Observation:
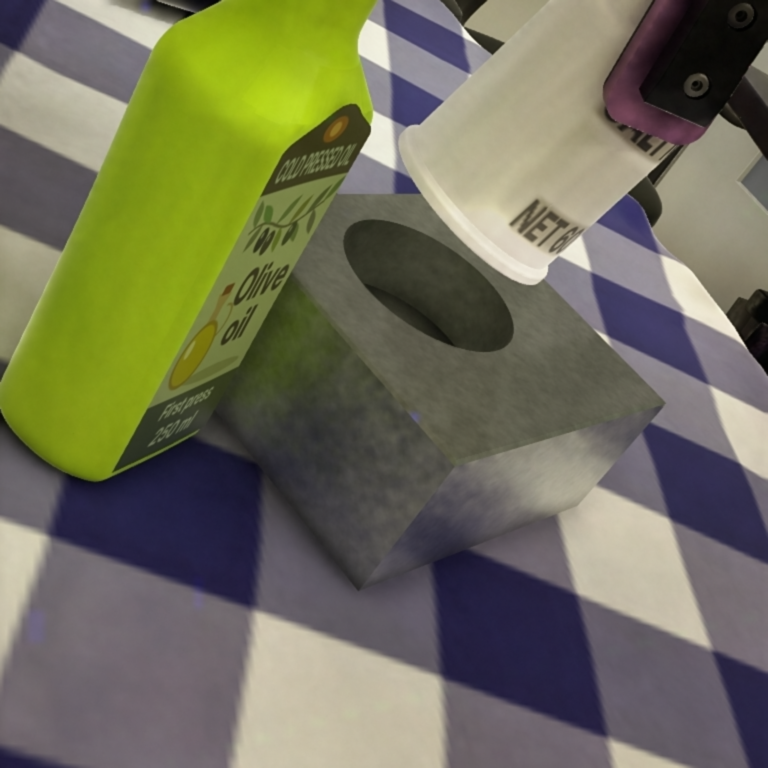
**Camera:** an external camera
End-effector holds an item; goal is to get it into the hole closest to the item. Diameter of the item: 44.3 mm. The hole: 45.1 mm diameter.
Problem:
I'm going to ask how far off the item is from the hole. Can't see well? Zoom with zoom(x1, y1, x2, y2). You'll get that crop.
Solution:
zoom(290, 0, 730, 440)
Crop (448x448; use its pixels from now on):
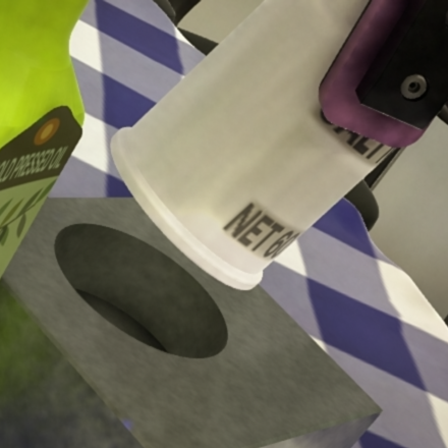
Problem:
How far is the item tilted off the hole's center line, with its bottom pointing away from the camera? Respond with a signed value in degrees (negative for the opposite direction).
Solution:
-6
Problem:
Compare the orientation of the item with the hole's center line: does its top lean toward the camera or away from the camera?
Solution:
away
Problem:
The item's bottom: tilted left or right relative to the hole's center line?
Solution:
left
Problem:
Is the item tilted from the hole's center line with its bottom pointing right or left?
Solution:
left
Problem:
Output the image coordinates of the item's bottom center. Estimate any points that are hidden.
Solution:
[183, 211]
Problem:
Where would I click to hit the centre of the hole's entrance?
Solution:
[142, 288]
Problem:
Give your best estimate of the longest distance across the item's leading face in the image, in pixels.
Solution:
206 px
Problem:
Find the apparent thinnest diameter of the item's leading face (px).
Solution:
56 px
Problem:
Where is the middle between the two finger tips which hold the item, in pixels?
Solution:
[329, 87]
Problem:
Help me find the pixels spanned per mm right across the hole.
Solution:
4.5
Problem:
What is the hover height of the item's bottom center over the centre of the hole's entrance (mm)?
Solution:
21 mm
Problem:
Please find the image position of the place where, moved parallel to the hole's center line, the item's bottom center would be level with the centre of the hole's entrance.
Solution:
[134, 284]
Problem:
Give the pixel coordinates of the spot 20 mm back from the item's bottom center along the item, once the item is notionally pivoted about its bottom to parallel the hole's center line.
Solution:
[234, 136]
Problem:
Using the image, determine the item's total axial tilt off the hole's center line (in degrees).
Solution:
14°
